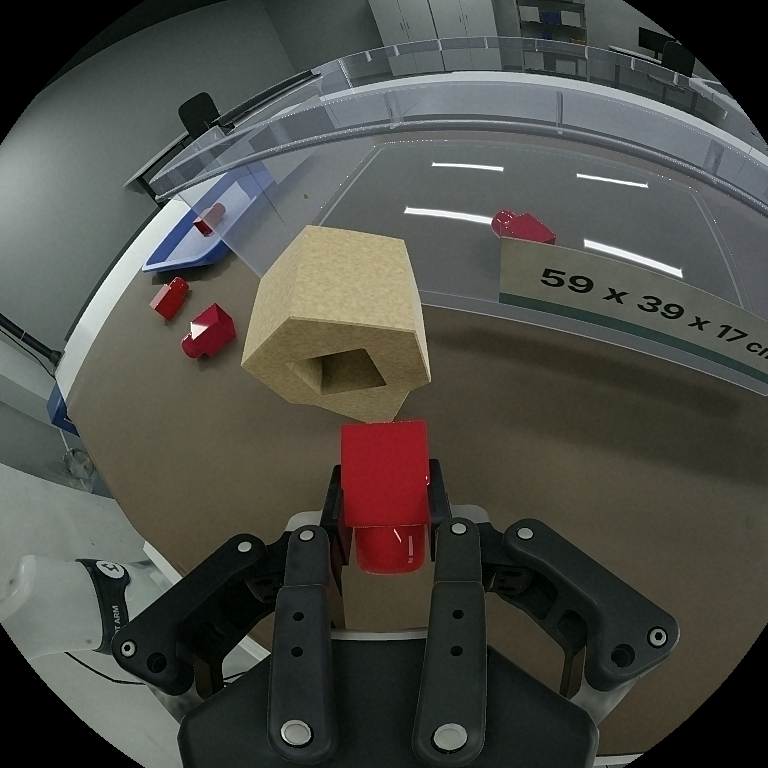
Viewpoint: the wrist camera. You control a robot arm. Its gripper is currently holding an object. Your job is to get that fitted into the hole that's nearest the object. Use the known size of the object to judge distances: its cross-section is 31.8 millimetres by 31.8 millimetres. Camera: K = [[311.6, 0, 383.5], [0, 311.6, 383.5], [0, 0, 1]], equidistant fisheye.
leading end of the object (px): (385, 433)
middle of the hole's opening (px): (339, 375)
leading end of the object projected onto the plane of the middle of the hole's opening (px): (383, 376)

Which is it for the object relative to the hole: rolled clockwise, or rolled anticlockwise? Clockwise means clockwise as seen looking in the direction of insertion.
clockwise
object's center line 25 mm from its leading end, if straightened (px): (388, 492)

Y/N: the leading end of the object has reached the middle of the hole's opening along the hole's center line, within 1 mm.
no
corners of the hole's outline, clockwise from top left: (284, 363), (364, 347), (387, 385), (320, 395)
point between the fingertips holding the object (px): (387, 479)

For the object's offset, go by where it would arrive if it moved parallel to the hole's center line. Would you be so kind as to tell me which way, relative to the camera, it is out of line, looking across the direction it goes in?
Away from the camera

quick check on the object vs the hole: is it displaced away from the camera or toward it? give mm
away from the camera, 1.8 mm
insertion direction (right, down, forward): [-0.04, -0.90, 0.43]
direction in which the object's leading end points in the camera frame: [-0.04, -0.91, 0.41]

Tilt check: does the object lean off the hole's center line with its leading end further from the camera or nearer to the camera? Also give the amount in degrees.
1° nearer
